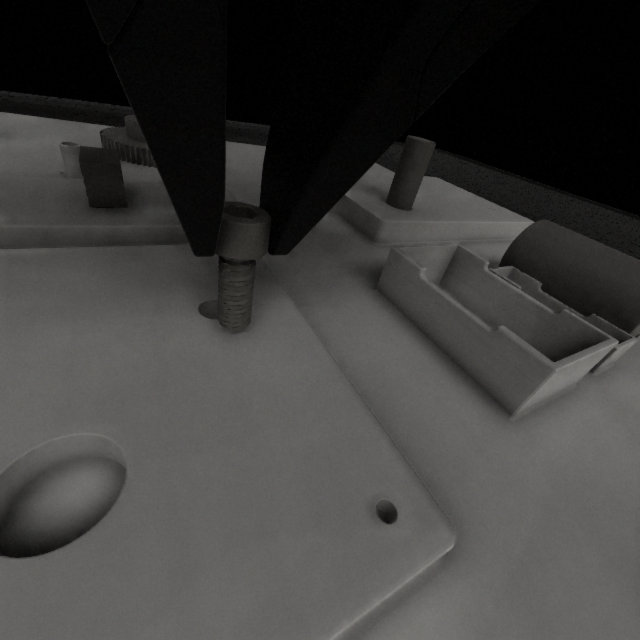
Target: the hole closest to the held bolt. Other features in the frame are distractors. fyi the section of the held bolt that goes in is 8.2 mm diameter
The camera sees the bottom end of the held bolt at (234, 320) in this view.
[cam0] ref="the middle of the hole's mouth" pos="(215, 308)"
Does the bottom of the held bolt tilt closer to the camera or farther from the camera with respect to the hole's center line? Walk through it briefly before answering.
If it were straight, the held bolt would be seen about 51° from end-on
It's seen about 53° from end-on
Its rear end leans 53 - 51 = 2° farther from the camera, so its bottom points closer to the camera
So: closer

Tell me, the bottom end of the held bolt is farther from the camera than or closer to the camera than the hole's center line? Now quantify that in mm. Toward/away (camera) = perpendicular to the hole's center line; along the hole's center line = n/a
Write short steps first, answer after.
Bottom at (234, 320), hole at (215, 308)
Gap along the axis ≈ 2.3 mm
Pushed straight in, it lands at (233, 327)
Its miss has a component of 18.0 px closer to the camera
Scale that way ≈ 2.32 px/mm
Offset = 18.0 / 2.32 = 7.8 mm
So: 7.8 mm closer

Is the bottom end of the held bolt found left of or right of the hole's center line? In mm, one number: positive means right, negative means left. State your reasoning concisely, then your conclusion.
Bottom at (234, 320), hole at (215, 308)
Gap along the axis ≈ 2.3 mm
Pushed straight in, it lands at (233, 327)
Its miss has a component of 18.5 px right
Scale that way ≈ 3.89 px/mm
Offset = 18.5 / 3.89 = 4.8 mm
So: 4.8

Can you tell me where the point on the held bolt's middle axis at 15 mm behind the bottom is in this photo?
(237, 268)

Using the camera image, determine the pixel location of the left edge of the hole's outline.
(198, 308)

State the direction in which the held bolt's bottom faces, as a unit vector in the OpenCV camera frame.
[-0.20, 0.79, 0.57]

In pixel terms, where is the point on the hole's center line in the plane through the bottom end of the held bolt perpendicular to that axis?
(215, 302)

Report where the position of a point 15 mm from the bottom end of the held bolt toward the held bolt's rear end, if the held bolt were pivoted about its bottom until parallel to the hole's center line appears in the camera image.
(236, 269)

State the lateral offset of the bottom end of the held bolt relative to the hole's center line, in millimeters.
9.1
